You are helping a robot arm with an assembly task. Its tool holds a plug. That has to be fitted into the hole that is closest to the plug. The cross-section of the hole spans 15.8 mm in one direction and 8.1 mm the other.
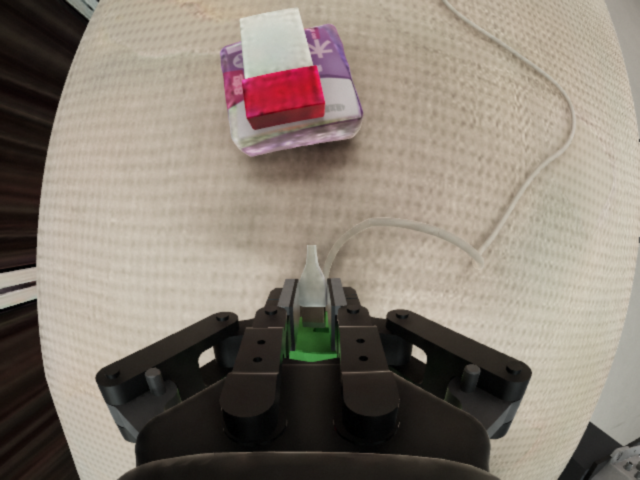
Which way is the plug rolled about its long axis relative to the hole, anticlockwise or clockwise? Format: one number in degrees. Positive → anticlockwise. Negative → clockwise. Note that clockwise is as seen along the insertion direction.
-1.5

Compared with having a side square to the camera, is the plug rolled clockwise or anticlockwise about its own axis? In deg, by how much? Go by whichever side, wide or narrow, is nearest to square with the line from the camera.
Clockwise, 14.5°

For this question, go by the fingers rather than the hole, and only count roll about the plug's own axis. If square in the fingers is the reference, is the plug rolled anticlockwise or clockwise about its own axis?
Clockwise

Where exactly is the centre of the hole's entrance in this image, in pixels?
[327, 329]

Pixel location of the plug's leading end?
[314, 326]

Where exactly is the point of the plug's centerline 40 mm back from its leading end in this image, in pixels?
[311, 252]

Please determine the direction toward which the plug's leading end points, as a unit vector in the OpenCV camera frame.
[0.03, 1.00, 0.03]

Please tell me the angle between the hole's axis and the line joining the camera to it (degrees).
69.7°

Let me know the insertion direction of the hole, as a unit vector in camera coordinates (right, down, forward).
[0.03, 1.00, 0.06]

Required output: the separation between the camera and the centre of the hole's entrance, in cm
16.6 cm

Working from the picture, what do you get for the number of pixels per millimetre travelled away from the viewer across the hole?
0.6

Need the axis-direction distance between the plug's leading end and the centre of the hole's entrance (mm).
2.1 mm

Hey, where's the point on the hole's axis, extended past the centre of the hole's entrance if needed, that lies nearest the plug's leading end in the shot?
[327, 326]

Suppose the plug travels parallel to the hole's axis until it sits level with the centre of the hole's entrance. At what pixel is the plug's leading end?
[314, 330]
